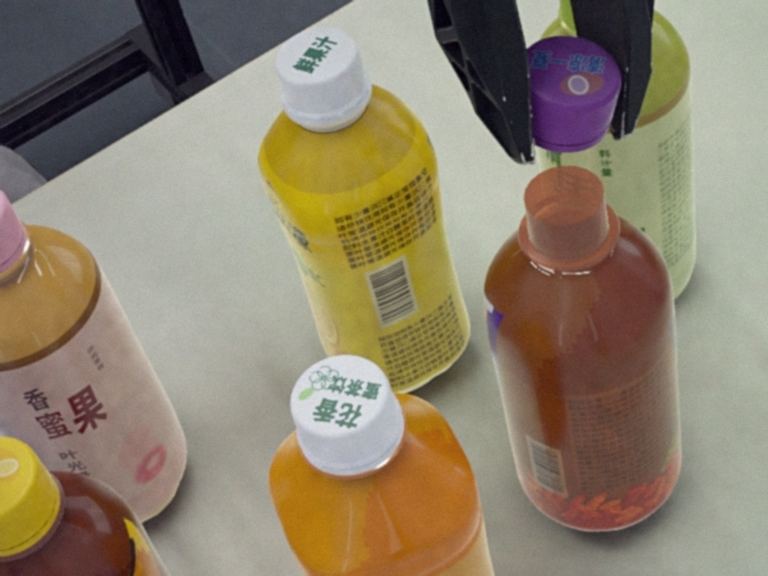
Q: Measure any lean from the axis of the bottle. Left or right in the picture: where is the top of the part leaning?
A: Right

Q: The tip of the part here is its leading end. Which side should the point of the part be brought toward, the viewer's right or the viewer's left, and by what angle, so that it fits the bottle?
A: The viewer's right, 15.2°

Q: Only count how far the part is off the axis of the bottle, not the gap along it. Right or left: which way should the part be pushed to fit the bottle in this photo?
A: It should be pushed to the left.

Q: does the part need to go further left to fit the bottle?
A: yes

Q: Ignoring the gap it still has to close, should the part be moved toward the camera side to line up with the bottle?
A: Yes

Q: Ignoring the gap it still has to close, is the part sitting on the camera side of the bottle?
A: No

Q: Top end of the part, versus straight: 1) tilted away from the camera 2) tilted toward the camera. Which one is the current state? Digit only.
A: 2
